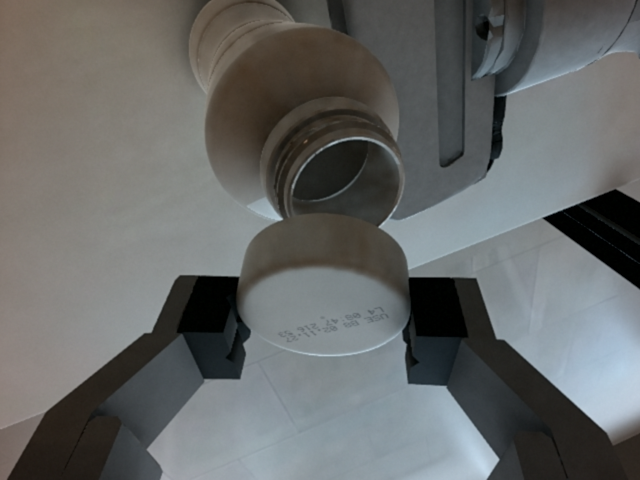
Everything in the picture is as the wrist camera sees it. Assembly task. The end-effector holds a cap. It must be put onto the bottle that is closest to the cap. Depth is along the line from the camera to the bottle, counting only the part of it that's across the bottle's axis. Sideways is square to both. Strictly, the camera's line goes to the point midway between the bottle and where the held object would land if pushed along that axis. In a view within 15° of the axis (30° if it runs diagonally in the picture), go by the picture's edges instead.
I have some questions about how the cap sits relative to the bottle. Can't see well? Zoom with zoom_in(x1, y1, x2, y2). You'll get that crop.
zoom_in(130, 90, 430, 390)
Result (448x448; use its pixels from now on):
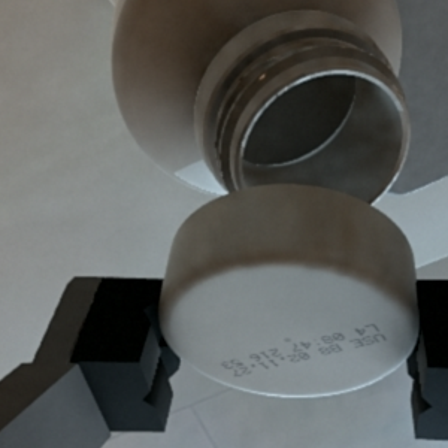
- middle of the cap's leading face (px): (291, 270)
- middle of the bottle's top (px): (325, 156)
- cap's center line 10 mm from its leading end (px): (288, 322)
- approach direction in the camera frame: [-0.29, -0.57, 0.77]
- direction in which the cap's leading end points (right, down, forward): [0.06, -0.73, 0.68]
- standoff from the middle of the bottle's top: 16.1 mm
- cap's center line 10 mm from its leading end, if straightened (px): (312, 312)
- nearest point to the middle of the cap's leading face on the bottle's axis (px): (361, 206)
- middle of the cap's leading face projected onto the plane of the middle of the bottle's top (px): (264, 214)
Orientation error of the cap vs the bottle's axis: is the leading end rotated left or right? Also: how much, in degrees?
right, 23°
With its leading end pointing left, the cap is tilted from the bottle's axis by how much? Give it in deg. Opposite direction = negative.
-23
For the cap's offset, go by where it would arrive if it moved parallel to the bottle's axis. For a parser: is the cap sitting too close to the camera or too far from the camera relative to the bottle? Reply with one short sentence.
It is too far from the camera.
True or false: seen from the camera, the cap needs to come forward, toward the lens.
True
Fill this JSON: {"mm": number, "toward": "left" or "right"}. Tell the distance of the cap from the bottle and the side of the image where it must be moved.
{"mm": 14.6, "toward": "right"}
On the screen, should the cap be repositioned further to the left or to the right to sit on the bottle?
It should be repositioned further to the right.
